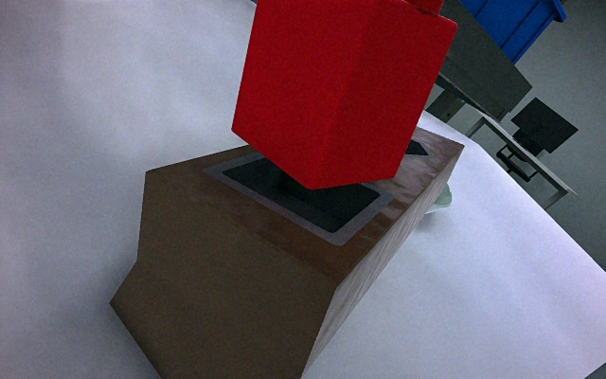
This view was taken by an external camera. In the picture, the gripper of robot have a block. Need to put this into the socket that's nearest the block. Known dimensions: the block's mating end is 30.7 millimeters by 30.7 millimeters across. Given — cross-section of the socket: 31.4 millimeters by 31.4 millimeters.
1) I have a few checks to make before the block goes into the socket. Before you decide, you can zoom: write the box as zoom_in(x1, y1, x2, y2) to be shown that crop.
zoom_in(120, 0, 440, 320)
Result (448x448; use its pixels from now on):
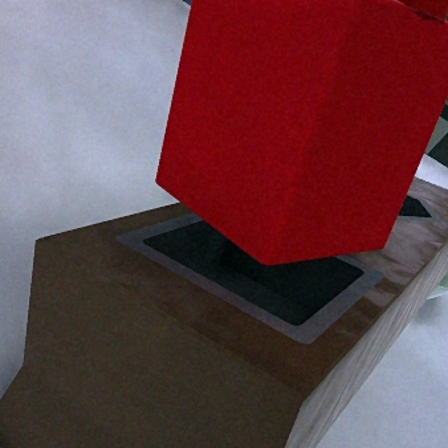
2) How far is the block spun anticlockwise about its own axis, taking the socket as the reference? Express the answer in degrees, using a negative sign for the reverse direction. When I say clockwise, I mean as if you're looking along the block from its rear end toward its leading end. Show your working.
Across its leading end, its midline runs from (219, 181) to (332, 257)
Matched to the socket, that would run from (202, 182) to (347, 252)
So it's rolled about 18° clockwise
Answer: -18
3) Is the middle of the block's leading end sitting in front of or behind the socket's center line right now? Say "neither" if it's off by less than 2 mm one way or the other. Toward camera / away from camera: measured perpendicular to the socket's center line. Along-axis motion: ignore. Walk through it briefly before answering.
Leading end at (270, 215), socket at (261, 257)
Gap along the axis ≈ 8.2 mm
Pushed straight in, it lands at (258, 256)
Its miss has a component of 0.5 px away from the viewer
Scale that way ≈ 2.23 px/mm
Offset = 0.5 / 2.23 = 0.2 mm
Answer: neither
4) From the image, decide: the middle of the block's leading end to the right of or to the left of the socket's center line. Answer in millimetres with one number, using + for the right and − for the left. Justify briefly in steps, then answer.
Leading end at (270, 215), socket at (261, 257)
Gap along the axis ≈ 8.2 mm
Pushed straight in, it lands at (258, 256)
Its miss has a component of 3.0 px to the left
Scale that way ≈ 5.45 px/mm
Offset = 3.0 / 5.45 = 0.6 mm
Answer: -0.6
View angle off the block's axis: 71°
